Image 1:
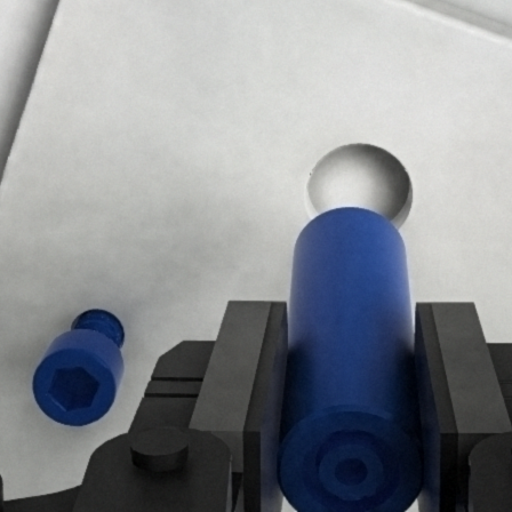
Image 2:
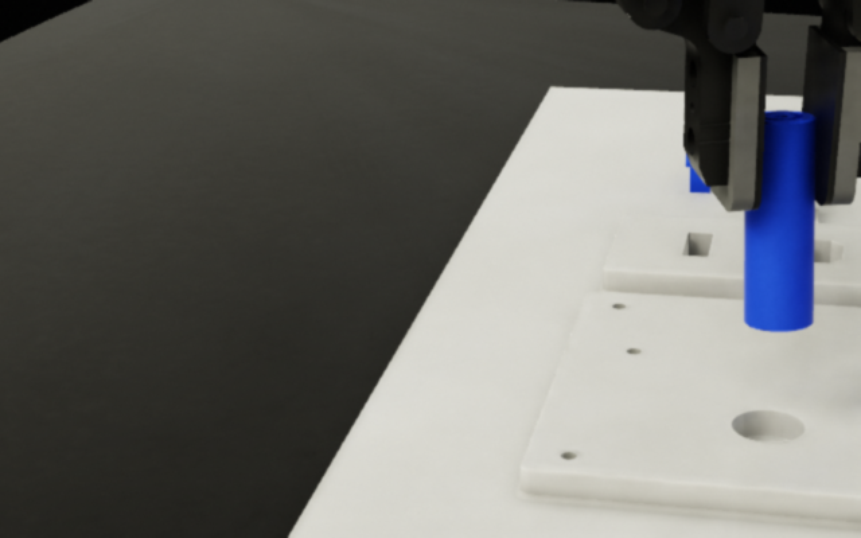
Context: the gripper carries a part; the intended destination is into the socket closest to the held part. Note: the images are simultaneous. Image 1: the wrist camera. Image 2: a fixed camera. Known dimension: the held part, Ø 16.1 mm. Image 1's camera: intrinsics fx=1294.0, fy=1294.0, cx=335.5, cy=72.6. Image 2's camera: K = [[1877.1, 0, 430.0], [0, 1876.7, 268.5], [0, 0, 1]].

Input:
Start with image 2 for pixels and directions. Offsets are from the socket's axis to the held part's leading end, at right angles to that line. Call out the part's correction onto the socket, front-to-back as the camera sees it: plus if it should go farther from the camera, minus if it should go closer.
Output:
-1.4 mm
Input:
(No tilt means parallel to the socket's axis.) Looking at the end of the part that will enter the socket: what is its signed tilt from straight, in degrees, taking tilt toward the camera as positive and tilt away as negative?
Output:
7.2°
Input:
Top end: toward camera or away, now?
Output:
away
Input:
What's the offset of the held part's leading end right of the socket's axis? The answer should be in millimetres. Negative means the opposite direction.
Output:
+1.2
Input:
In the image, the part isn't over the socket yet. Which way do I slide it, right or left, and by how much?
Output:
Left, 1.2 mm
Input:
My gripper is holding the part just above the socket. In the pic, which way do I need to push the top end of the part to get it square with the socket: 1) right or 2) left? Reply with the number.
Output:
1
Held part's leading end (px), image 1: (349, 256)
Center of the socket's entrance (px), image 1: (358, 195)
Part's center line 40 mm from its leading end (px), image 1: (350, 421)
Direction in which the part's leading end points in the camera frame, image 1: [0.01, -0.33, 0.94]
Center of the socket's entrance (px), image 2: (768, 425)
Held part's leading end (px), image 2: (778, 323)
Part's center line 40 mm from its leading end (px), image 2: (779, 155)
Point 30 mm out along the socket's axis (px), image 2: (773, 310)
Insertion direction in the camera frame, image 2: [0.03, 0.93, 0.37]
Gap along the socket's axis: 26.3 mm
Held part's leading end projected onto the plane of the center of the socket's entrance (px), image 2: (773, 423)
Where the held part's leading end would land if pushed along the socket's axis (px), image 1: (348, 200)
